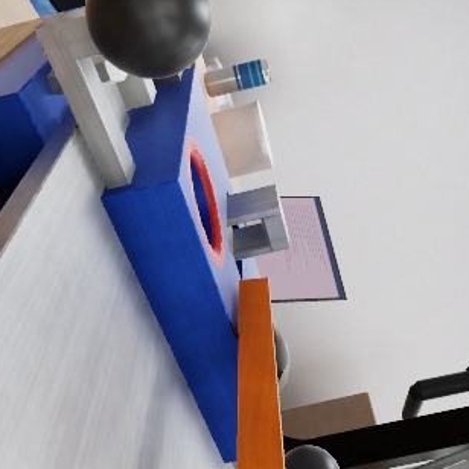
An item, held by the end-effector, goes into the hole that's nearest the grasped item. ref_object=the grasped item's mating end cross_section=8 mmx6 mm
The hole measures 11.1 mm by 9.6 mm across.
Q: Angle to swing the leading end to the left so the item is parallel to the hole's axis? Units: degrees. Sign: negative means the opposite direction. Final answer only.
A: 1

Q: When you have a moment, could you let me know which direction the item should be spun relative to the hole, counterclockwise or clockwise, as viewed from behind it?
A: Counterclockwise

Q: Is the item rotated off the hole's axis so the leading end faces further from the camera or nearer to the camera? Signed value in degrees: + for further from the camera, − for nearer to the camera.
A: 0

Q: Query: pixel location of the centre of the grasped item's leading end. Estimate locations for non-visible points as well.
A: [254, 285]

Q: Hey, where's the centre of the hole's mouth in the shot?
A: [246, 236]

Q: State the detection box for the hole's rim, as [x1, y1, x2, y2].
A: [224, 219, 268, 253]

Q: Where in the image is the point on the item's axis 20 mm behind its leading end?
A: [257, 340]

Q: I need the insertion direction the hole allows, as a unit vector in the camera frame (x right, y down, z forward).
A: [-0.08, -0.50, 0.86]

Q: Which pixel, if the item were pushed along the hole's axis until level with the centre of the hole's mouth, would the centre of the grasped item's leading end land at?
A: [250, 236]
